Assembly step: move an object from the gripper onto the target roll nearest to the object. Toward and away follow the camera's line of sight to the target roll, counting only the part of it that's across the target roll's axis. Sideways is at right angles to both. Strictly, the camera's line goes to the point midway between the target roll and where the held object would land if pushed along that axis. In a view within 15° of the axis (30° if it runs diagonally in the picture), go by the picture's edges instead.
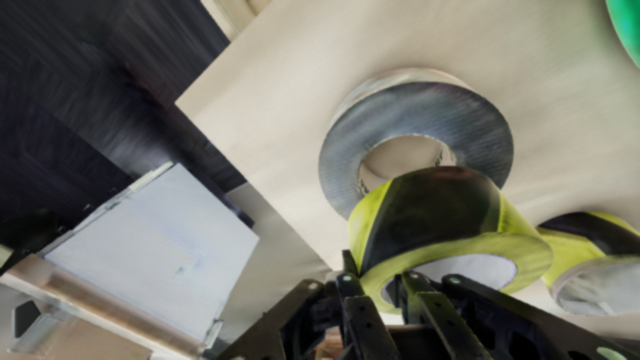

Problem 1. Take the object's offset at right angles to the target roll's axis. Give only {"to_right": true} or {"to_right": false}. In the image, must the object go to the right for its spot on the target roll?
{"to_right": false}

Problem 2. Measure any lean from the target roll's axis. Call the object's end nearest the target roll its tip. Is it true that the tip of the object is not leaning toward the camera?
No

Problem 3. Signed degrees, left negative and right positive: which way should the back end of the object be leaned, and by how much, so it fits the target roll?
-9°

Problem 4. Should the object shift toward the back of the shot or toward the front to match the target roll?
Toward the front

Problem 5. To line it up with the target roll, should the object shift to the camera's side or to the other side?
the camera's side
